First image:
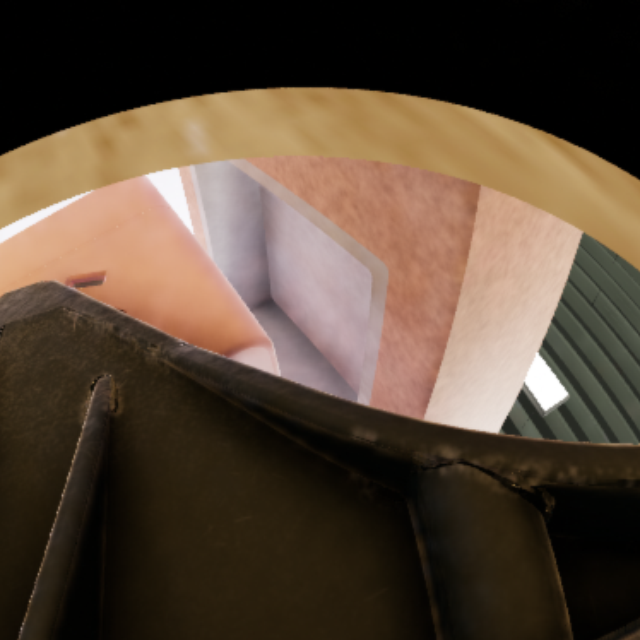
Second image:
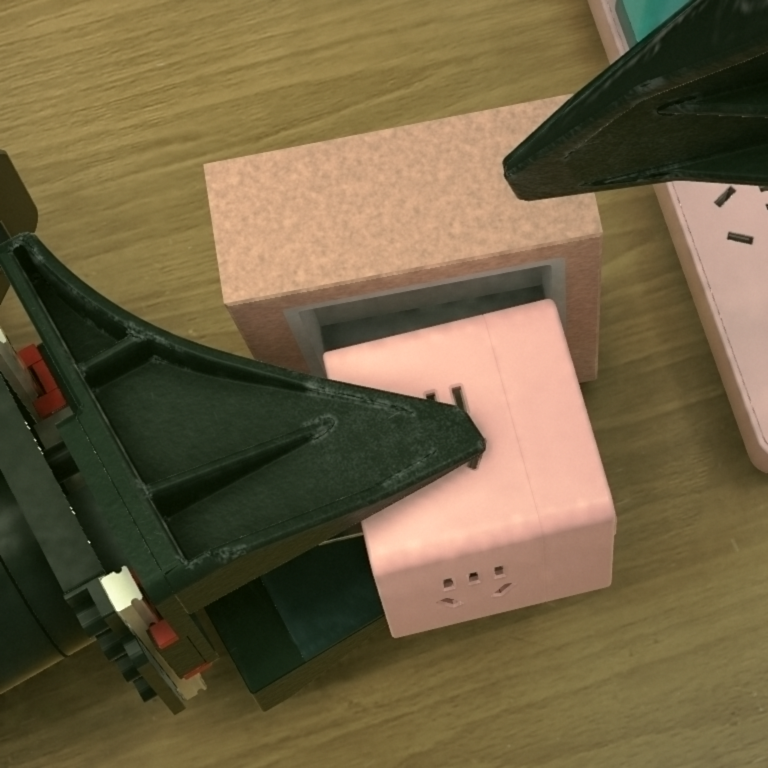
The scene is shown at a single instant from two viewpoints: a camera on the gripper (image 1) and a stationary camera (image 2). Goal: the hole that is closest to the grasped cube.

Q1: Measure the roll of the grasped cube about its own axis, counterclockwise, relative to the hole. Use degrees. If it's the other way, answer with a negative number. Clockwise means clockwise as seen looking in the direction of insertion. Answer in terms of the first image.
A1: -2

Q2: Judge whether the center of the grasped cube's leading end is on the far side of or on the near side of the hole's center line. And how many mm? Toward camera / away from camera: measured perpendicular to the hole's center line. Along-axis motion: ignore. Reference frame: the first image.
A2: Far side, 0.6 mm

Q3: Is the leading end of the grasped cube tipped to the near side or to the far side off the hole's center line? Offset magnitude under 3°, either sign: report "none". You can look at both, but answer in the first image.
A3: Near side

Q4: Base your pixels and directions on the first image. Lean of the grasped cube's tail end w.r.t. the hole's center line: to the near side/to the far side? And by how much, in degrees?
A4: Far side, 8°

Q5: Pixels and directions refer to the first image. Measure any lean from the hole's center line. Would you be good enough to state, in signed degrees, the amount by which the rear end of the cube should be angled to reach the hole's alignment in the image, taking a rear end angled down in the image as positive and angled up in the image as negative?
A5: -2°

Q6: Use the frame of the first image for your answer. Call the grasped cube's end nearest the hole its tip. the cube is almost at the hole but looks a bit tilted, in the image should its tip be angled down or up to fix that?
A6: its tip should be angled down.
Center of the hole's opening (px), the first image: x=273, y=305
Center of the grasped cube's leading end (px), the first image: x=229, y=324
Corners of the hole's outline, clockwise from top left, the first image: x=186, y=132, x=372, y=272, x=343, y=477, x=225, y=320
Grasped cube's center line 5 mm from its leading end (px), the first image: x=210, y=334
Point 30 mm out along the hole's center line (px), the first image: x=156, y=362
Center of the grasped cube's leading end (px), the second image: x=443, y=368
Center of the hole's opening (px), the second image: x=433, y=328
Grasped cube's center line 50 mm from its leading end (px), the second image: x=490, y=546
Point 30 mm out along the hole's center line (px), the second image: x=453, y=438
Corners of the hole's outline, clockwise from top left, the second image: x=297, y=311, x=551, y=264, x=554, y=342, x=329, y=384
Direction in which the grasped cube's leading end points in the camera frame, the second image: [-0.22, -0.88, 0.42]
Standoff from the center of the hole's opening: 11.3 mm
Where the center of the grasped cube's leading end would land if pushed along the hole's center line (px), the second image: x=436, y=327
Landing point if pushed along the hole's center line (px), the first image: x=271, y=303
